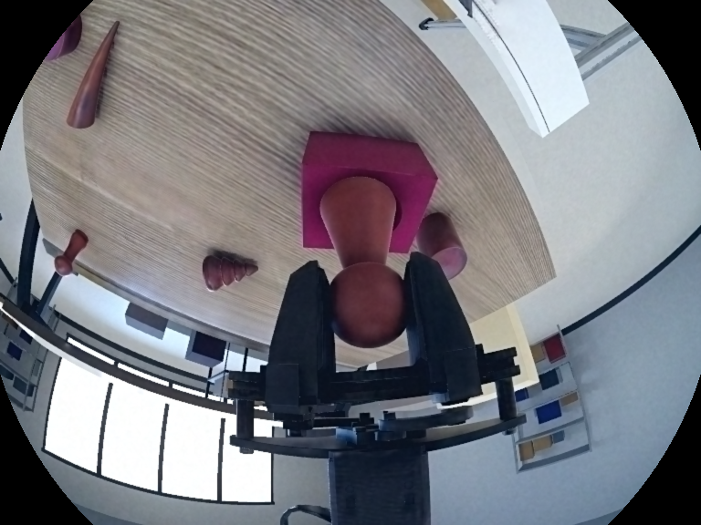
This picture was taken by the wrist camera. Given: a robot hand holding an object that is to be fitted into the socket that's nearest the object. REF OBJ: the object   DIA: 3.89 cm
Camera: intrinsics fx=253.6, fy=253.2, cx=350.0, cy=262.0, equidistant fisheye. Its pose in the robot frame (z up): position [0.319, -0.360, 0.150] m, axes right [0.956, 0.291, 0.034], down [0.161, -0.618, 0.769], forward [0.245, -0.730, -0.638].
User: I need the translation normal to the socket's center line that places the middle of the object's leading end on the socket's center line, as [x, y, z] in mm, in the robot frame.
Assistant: [6.2, -6.4, 0.0]
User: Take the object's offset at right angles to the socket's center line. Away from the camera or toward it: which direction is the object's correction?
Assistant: Away from the camera.
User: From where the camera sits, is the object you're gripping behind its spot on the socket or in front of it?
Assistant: In front
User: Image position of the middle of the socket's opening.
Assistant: (365, 216)
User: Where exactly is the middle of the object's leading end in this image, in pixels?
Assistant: (358, 207)
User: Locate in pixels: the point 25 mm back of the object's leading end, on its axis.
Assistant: (361, 242)
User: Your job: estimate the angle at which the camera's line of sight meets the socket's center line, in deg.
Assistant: 40
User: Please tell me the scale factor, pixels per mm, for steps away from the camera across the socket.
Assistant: 1.4
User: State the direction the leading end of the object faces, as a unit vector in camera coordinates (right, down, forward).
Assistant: [-0.04, -0.78, 0.63]
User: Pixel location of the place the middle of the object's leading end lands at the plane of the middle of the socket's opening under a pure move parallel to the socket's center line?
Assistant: (357, 204)
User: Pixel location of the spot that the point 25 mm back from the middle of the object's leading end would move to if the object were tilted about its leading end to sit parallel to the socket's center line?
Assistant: (361, 242)
